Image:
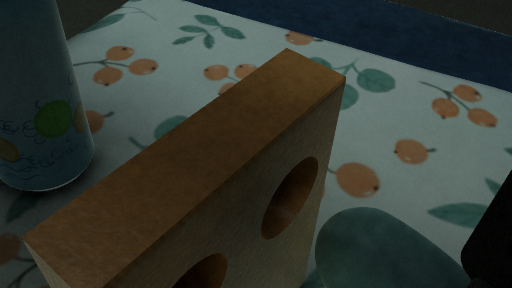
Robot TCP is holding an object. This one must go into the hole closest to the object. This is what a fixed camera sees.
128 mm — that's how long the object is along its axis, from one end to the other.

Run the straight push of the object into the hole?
Not yet. Swing the object's tail end 3 degrees up in the image and 6 degrees away from the camera, pivoting on its leading end. Shift the object 1.7 mm up in the image and 1.2 mm toward the camera. Then push it straight in.

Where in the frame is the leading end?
(324, 227)

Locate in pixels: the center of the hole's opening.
(290, 198)

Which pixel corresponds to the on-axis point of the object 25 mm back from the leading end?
(388, 275)

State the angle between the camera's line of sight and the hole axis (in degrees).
72 degrees

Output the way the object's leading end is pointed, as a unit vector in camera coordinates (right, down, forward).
[-0.70, -0.49, 0.53]

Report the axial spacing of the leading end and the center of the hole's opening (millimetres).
14.8 mm

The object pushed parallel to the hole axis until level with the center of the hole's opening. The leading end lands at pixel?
(289, 203)

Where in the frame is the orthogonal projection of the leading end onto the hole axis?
(326, 222)

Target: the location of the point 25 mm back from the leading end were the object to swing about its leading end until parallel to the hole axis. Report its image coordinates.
(392, 271)
